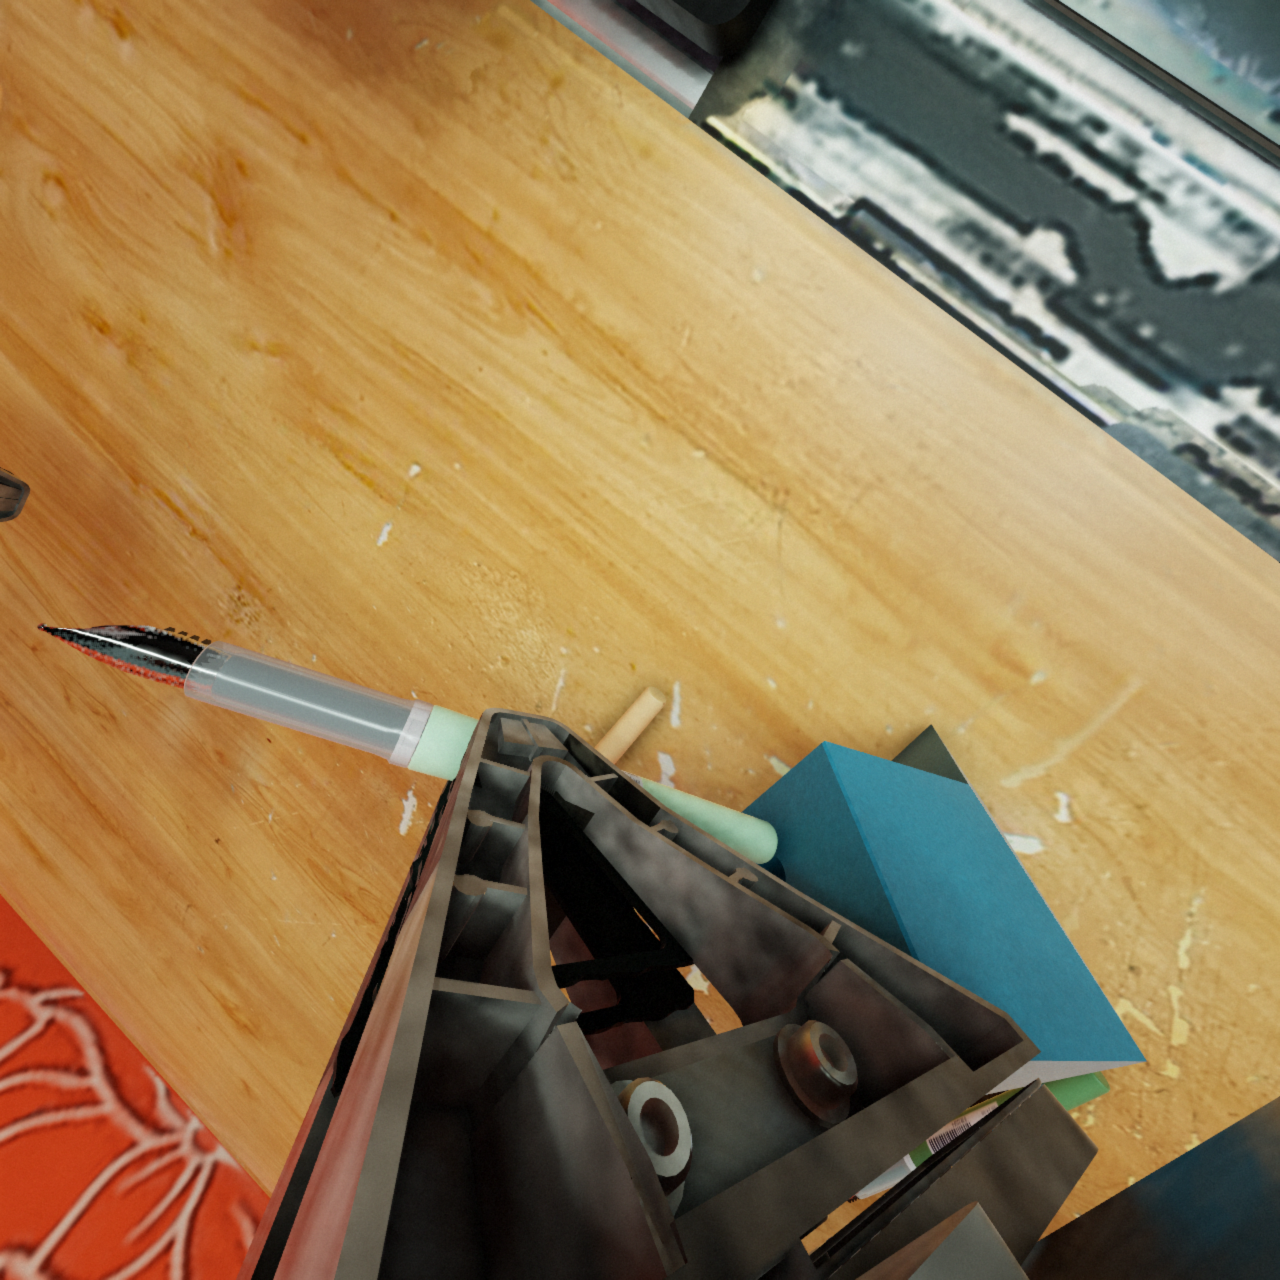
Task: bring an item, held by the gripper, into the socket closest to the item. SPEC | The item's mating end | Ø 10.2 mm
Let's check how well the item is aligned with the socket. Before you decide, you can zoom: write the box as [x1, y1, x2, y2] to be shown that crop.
[640, 720, 850, 930]
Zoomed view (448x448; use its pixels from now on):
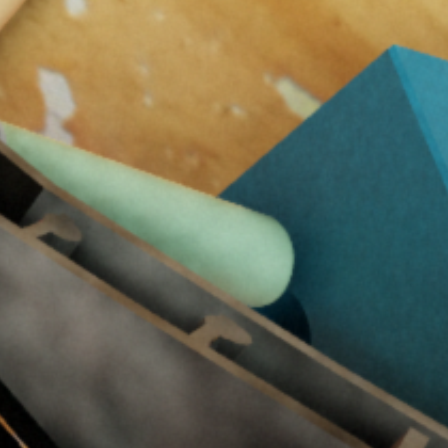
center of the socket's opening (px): (275,342)
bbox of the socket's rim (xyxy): [243, 286, 311, 399]
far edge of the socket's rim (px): (243,334)
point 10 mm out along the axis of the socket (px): (198,329)
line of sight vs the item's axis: 50 degrees
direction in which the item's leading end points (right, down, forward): [0.86, 0.38, 0.35]
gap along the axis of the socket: 2 mm
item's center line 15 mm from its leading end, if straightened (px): (151,240)
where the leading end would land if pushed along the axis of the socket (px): (283,266)

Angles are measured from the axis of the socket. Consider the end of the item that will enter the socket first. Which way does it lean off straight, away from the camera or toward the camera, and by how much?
Away from the camera, 2°

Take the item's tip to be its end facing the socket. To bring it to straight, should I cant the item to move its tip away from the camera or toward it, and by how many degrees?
Tip toward the camera, 2°

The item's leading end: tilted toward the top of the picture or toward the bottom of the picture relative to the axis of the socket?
down

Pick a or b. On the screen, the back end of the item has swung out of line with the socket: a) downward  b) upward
b

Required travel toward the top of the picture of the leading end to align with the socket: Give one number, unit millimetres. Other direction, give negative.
-8

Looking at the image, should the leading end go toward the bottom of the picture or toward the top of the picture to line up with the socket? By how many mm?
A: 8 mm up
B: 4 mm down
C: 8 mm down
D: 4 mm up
C
